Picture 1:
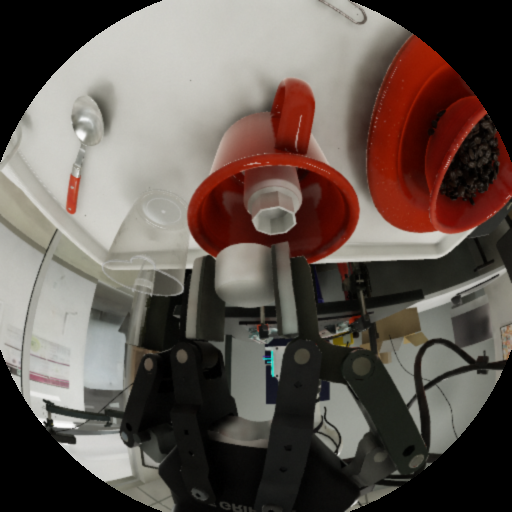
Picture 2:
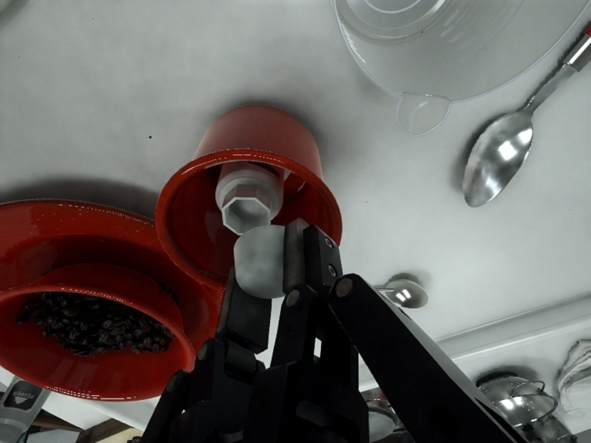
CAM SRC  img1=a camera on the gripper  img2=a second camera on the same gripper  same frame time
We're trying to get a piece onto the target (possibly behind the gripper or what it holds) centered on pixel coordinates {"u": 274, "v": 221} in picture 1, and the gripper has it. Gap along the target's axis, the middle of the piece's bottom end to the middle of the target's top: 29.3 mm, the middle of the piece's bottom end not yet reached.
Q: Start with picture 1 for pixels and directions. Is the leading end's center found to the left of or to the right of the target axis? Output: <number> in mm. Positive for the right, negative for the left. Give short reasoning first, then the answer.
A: Leading end at (249, 265), target at (274, 221)
Gap along the axis ≈ 29.3 mm
Pushed straight on, it lands at (250, 218)
Its miss has a component of 24.1 px to the left
Scale that way ≈ 1.76 px/mm
Offset = 24.1 / 1.76 = 13.7 mm
Answer: -13.7

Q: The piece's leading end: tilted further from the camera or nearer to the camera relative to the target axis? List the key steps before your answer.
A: Leading end at (249, 265)
10 mm back along its center line: (248, 283)
If it were straight, that would be at (248, 284)
The difference has a component of 1.2 px nearer to the camera
At about 0.8 px/mm, that's 1.2 / 0.8 = 1.5 mm
Its rear end leans asin(1.5 / 10) = 9° that way, so its leading end points further from the camera
Answer: further

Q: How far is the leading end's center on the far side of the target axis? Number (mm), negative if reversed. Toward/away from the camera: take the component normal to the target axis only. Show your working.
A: Picture 1: leading end at (249, 265), target at (274, 221)
Picture 2: leading end at (270, 250), target at (246, 217)
Let g be the gap along the axis, d the offset away from picture 1's camera, and s the offset to the right in picture 1
s ≈ -13.7 mm
In picture 1 it looks 19.6 mm out along the axis: 0.77 g + 0.63 d + 0.05 s = 19.6
In picture 2 it looks 12.9 mm out along the axis: 0.61 g - 0.59 d + 0.53 s = 12.9
Solving: g = 29.4 mm, d = -3.8 mm
Answer: -3.8

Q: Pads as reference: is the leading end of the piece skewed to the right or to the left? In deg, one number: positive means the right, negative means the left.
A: 0

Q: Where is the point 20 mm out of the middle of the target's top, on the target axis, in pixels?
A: (276, 251)

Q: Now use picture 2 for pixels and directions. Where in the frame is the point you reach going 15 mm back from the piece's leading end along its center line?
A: (272, 278)

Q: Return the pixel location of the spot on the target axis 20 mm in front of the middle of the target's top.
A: (242, 242)

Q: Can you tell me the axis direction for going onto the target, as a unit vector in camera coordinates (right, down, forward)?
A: [-0.02, -0.61, 0.79]

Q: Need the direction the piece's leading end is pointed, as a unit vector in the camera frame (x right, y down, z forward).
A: [-0.09, -0.70, 0.70]

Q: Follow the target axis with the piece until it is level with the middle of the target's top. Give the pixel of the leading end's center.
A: (273, 211)
